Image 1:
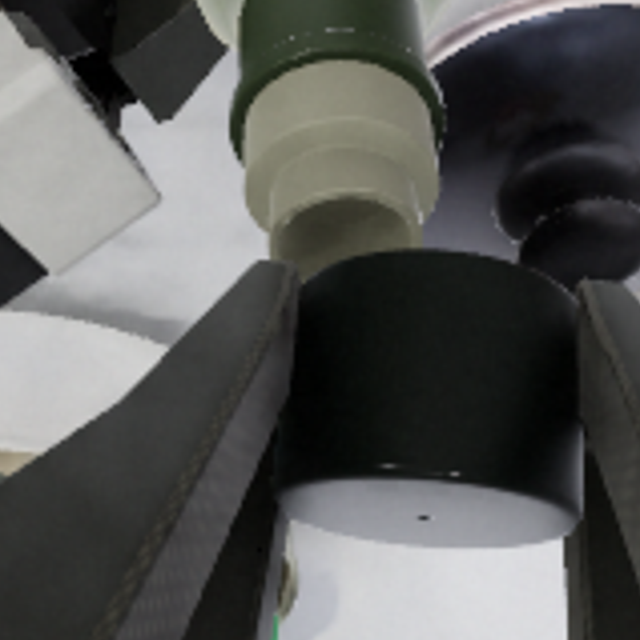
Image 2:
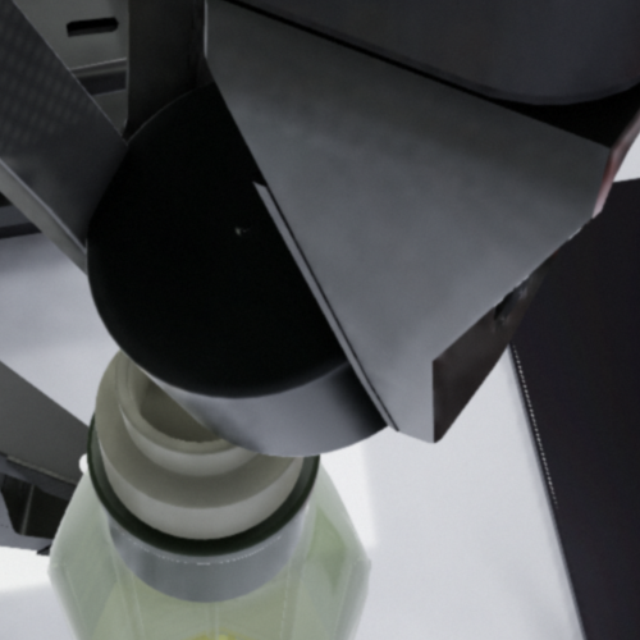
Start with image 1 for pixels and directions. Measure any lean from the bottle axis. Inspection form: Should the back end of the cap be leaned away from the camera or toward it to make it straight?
The back end should be leaned 14° toward the camera.
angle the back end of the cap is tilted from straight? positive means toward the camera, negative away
-14°
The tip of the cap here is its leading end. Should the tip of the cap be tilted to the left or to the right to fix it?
The tip should be tilted to the left.
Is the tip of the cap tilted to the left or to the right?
The tip is tilted to the right.
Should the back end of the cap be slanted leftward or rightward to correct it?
It should be slanted rightward.
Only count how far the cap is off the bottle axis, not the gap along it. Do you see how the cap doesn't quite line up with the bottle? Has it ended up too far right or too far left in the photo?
It's ended up too far right.
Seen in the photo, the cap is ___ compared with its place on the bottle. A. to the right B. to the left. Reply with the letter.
A
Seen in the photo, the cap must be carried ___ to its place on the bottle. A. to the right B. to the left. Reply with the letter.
B
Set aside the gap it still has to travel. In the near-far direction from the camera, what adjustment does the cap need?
Move it farther from the camera.
